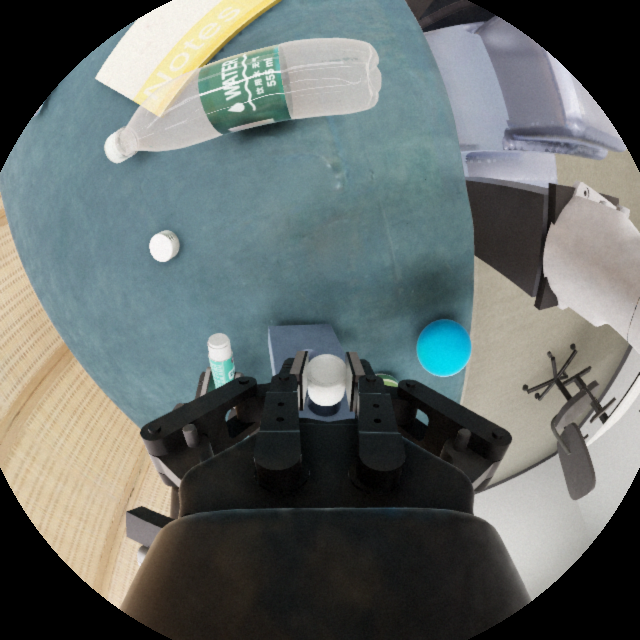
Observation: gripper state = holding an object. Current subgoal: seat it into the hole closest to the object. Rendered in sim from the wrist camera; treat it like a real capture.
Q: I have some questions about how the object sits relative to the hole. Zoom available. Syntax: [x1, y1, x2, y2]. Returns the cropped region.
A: [280, 340, 380, 440]
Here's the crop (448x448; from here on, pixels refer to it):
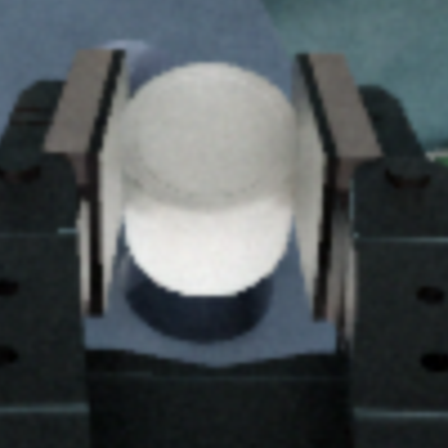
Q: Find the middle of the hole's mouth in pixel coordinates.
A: (197, 280)
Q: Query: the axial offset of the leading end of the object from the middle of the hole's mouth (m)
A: 0.0186 m
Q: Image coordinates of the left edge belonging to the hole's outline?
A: (121, 262)
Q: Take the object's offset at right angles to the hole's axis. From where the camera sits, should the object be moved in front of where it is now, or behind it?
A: behind
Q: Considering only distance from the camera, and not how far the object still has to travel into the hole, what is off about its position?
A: It is too close to the camera
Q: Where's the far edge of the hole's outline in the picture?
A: (210, 224)
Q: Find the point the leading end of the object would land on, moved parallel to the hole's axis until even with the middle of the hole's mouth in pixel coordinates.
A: (190, 295)
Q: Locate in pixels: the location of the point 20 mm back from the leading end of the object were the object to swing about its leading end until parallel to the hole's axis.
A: (228, 132)
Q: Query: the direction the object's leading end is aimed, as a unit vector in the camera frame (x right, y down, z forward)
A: [0.01, 0.72, 0.69]
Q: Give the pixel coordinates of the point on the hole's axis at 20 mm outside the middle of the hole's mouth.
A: (215, 202)
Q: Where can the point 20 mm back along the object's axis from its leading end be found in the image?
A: (208, 153)
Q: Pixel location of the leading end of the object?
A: (207, 224)
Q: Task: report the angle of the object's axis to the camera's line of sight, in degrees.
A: 30°
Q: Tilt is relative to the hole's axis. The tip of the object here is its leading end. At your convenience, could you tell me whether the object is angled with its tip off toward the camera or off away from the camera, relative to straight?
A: Away
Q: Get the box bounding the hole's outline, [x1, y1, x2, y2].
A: [119, 222, 273, 343]
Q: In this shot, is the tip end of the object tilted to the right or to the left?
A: It's tilted to the right.
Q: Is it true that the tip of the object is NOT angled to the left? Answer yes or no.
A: yes
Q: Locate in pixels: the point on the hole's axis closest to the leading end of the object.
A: (214, 208)
